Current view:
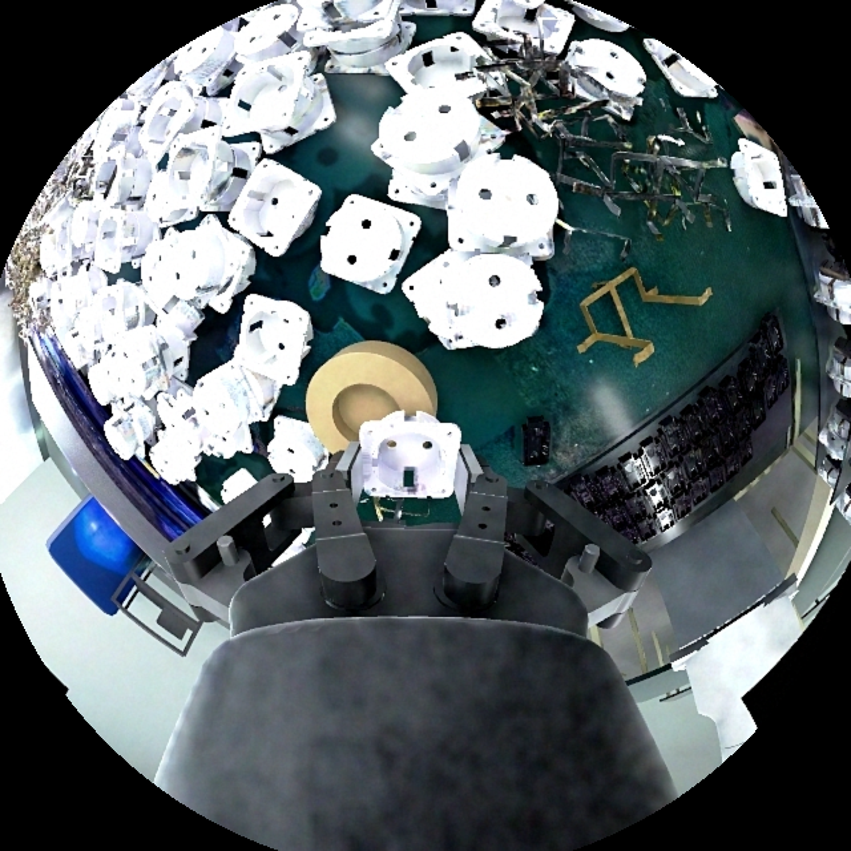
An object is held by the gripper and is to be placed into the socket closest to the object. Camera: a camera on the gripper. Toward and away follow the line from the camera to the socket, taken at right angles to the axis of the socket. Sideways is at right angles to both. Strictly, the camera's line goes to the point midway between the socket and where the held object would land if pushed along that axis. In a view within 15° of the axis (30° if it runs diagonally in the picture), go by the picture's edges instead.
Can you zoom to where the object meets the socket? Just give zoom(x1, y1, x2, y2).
zoom(240, 280, 520, 560)
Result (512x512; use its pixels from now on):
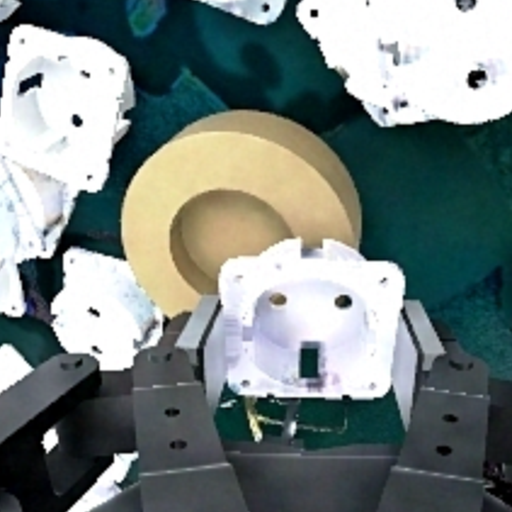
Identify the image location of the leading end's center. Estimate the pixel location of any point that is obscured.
(310,298)
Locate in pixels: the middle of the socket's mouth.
(231,251)
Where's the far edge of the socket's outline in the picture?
(213,302)
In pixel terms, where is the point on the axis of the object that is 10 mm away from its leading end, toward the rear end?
(310,318)
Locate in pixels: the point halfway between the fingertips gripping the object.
(310,337)
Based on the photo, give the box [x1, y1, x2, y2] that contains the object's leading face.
[241, 236, 380, 353]
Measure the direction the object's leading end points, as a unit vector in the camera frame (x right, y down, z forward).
[-0.04, -0.50, 0.87]
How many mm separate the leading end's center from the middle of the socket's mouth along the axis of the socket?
10.4 mm
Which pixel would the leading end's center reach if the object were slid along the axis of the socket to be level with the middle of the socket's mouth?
(316,280)
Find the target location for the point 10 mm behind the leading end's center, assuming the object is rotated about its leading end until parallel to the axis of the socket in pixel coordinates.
(305,318)
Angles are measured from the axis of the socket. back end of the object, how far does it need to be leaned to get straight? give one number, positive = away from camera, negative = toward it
+3.9°
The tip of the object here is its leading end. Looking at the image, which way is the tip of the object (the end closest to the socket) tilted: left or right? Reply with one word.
left
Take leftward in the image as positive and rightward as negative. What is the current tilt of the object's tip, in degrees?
7.7°
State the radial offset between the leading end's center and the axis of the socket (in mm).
27.8
